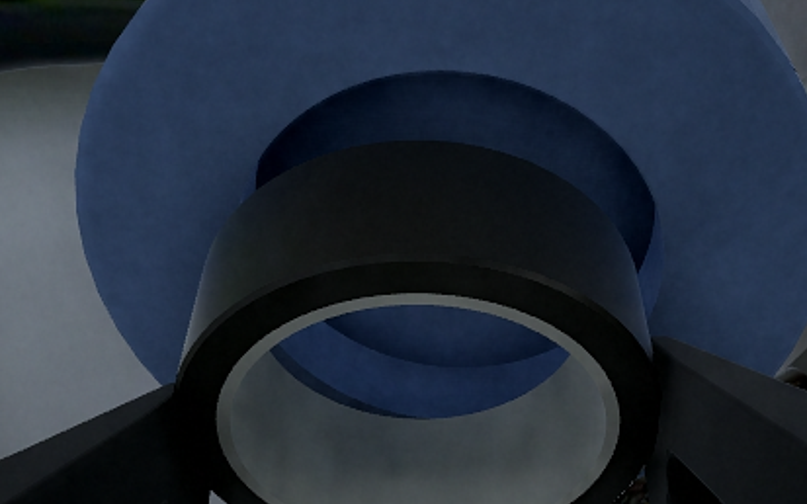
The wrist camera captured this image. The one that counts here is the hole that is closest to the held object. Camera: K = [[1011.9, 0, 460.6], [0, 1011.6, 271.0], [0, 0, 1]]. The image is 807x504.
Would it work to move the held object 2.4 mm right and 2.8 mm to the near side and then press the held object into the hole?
Not yet. Swing the held object's tail end 5 degrees left and 6 degrees to the near side, pivoting on its leading end. Then make that move, and guide it straight in.
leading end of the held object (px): (421, 314)
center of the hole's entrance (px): (447, 267)
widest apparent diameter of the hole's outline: 429 px
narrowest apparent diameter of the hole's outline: 347 px
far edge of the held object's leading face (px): (404, 446)
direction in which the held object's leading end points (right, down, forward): [-0.02, -0.68, 0.73]
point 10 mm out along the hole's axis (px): (442, 319)
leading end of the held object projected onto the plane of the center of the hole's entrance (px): (425, 283)
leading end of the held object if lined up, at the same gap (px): (444, 298)
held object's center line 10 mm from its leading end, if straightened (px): (413, 371)
